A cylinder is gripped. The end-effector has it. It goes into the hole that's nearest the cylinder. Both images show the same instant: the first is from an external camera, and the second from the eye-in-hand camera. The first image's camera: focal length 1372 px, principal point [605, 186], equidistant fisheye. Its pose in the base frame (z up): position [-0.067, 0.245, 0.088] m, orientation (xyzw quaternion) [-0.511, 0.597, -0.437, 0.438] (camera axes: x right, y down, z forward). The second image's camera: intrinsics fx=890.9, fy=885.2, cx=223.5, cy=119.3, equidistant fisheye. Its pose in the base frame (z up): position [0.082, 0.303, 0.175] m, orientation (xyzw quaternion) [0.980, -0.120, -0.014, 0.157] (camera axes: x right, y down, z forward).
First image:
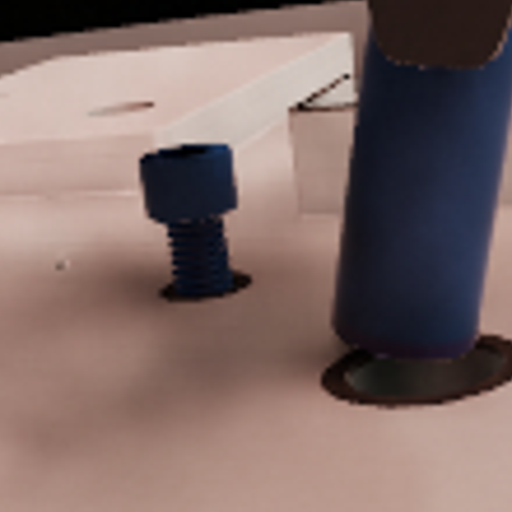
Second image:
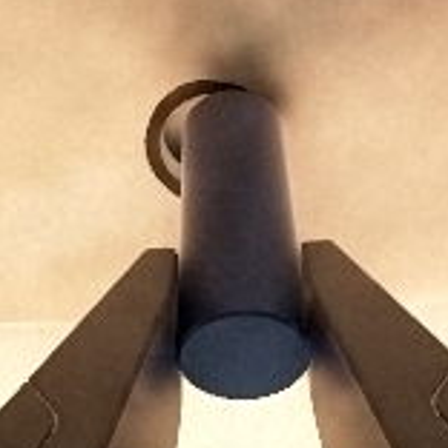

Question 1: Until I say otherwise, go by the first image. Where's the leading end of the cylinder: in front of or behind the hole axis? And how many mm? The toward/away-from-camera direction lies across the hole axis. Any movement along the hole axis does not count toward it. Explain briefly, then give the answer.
The first image: leading end at [403, 333], hole at [425, 366]
The second image: leading end at [233, 131], hole at [212, 144]
Let g be the gap along the axis, d the offset away from the first image's camera, and s the offset to the right in the first image
s ≈ -2.0 mm
In the first image it looks 3.8 mm out along the axis: 0.94 g + 0.35 d = 3.8
In the second image it looks 3.4 mm across the axis (right is positive): 0.94 d + 0.33 s = 3.4
Solving: g = 2.4 mm, d = 4.3 mm
=> 4.3 mm behind
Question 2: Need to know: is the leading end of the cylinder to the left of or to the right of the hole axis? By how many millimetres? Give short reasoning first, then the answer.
Leading end at [403, 333], hole at [425, 366]
Gap along the axis ≈ 2.5 mm
Pushed straight in, it lands at [405, 355]
Its miss has a component of 18.6 px to the left
Scale that way ≈ 9.31 px/mm
Offset = 18.6 / 9.31 = 2.0 mm
=> 2.0 mm left
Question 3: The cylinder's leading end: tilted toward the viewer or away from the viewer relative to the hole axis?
Away
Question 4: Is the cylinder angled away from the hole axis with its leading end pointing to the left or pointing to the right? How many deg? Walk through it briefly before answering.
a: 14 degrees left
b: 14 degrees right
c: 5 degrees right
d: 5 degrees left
Leading end at [403, 333]
20 mm back along its center line: [428, 156]
If it were straight, that would be at [381, 152]
The difference has a component of 46.1 px to the right
At about 9.6 px/mm, that's 46.1 / 9.6 = 4.8 mm
Its back end leans asin(4.8 / 20) = 14° that way, so its leading end points to the left
=> a
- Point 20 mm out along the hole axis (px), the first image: [403, 182]
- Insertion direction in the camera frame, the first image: [0.08, 0.97, 0.23]
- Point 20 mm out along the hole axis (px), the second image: [211, 191]
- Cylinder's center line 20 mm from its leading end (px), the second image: [236, 208]
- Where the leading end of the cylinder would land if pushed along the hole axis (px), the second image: [232, 126]
